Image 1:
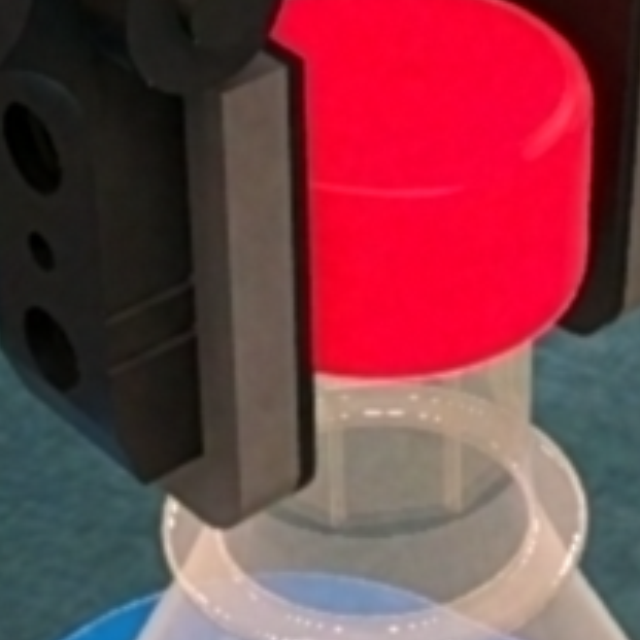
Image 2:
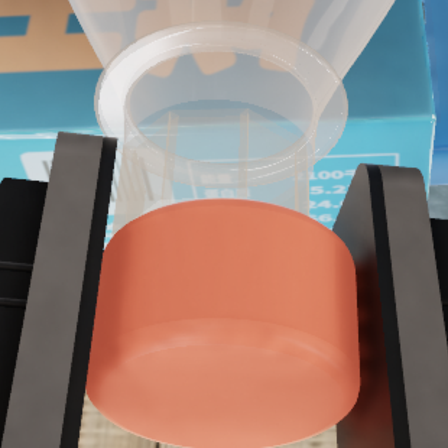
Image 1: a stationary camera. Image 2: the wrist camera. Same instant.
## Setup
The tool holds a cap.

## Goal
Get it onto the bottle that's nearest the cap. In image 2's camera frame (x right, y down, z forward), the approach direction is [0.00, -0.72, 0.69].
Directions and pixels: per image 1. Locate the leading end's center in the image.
[385, 266]
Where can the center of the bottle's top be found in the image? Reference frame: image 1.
[368, 291]
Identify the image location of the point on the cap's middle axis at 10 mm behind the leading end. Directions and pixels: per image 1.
[383, 153]
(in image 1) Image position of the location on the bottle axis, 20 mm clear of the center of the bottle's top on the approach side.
[362, 56]
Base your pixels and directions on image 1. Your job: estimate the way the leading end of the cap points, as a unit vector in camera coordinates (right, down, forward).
[-0.02, 0.81, 0.59]
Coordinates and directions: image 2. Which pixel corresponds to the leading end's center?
[228, 263]
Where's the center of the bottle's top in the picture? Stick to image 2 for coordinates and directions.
[213, 254]
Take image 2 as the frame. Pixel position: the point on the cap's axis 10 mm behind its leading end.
[224, 343]
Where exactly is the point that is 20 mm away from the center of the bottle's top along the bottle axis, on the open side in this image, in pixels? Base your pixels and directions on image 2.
[203, 420]
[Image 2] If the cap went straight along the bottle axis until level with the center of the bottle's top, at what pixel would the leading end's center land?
[229, 254]
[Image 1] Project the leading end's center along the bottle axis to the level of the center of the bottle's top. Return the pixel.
[385, 279]
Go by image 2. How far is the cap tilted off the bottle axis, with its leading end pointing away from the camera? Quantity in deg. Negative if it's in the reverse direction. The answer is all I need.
-1
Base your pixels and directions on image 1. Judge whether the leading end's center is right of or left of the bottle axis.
right
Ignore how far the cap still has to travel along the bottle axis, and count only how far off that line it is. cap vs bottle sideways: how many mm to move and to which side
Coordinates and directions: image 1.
1.2 mm, left
